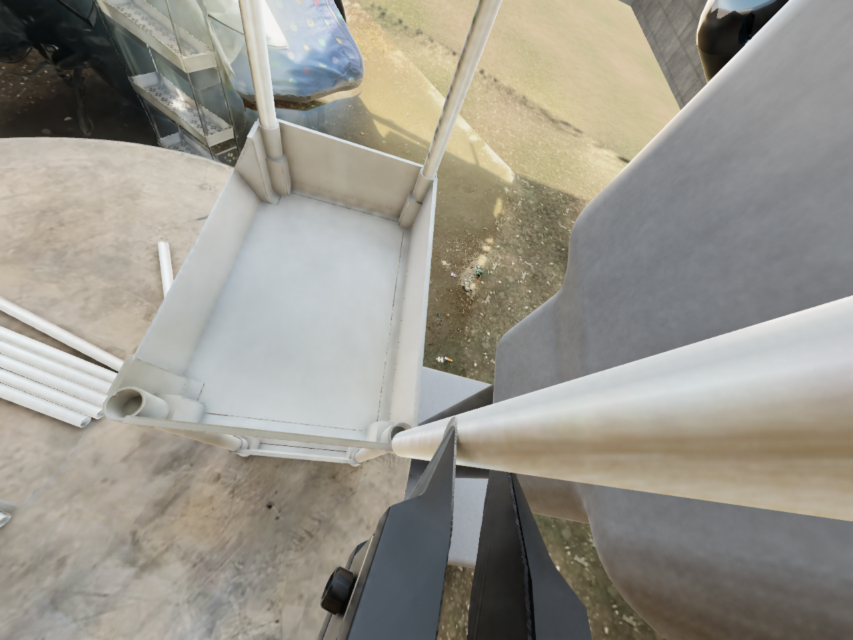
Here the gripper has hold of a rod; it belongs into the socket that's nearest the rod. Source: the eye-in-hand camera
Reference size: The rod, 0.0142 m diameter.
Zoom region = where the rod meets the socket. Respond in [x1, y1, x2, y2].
[340, 410, 440, 510]
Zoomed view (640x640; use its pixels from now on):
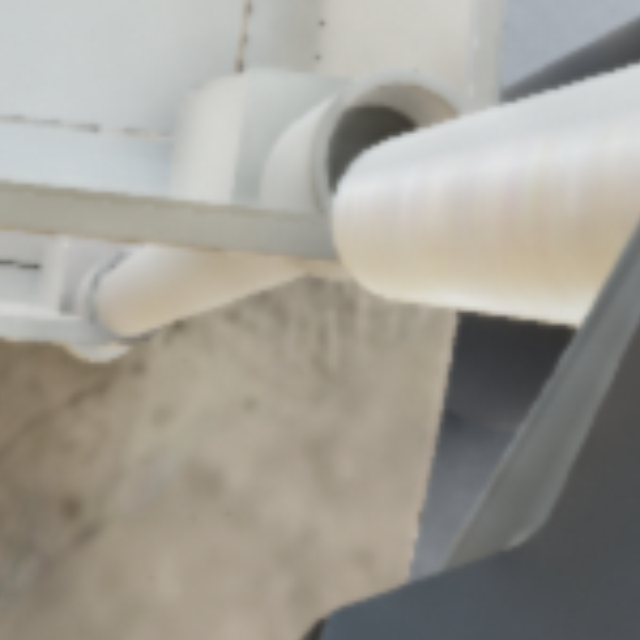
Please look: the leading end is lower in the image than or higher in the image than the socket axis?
Lower
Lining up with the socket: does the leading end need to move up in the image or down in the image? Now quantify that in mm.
Up, 6 mm
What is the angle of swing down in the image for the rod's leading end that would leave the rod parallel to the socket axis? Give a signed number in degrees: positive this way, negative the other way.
4.0
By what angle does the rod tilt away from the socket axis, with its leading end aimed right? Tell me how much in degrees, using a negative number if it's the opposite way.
3.2
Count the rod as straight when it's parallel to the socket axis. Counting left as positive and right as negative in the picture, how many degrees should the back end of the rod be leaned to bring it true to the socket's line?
-3.2°
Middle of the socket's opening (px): (400, 162)
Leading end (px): (406, 217)
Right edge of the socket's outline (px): (473, 164)
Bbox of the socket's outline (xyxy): [327, 84, 472, 242]
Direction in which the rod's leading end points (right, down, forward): [-0.23, 0.37, 0.90]
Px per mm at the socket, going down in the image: 10.5
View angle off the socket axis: 14.1 deg
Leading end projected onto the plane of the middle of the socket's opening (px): (378, 228)
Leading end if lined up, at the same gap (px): (428, 148)
